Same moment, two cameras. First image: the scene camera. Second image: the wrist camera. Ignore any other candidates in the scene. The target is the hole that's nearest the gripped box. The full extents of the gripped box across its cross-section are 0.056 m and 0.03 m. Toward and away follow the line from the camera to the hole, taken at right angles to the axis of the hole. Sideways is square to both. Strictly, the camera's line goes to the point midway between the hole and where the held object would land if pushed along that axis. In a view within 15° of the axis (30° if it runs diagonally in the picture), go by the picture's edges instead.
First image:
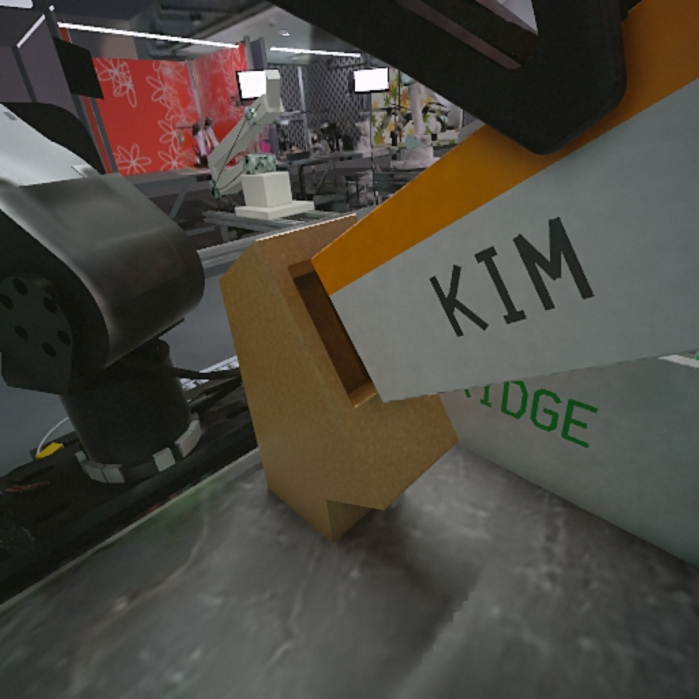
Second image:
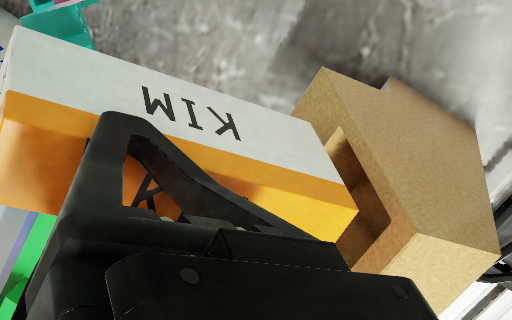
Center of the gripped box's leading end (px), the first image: [374, 317]
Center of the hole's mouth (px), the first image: [351, 323]
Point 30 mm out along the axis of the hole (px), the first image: [402, 300]
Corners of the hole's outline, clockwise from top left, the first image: [286, 266], [349, 245], [408, 373], [354, 409]
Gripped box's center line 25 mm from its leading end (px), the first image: [422, 295]
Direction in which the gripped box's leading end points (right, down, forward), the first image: [-0.57, 0.21, 0.80]
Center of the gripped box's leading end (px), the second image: [313, 191]
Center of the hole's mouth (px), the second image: [341, 197]
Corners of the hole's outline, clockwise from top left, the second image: [339, 125], [392, 221], [342, 278], [300, 178]
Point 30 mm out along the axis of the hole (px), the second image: [279, 179]
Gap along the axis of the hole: 12.3 mm
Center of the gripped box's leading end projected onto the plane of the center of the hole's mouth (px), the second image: [338, 197]
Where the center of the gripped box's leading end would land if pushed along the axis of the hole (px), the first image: [355, 325]

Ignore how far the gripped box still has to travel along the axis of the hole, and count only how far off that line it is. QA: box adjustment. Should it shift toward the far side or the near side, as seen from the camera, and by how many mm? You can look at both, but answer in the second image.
Near side, 1.8 mm

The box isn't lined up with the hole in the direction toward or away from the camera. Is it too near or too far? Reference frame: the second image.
Too far

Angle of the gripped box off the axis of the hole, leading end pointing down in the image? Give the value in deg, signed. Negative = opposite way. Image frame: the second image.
-1

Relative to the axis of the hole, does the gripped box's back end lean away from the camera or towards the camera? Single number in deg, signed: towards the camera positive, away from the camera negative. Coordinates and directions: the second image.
0

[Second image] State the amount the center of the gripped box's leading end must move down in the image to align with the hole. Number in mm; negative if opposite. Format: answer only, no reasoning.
-0.5

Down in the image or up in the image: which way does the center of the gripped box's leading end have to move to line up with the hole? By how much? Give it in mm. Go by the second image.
Up, 0.5 mm

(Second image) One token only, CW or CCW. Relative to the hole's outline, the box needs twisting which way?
CW

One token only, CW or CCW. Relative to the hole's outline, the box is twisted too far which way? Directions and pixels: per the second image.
CCW

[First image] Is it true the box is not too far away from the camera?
No

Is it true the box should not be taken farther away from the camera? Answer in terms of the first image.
Yes

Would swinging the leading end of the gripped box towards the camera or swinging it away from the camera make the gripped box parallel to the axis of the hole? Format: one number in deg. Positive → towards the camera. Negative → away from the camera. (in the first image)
-1
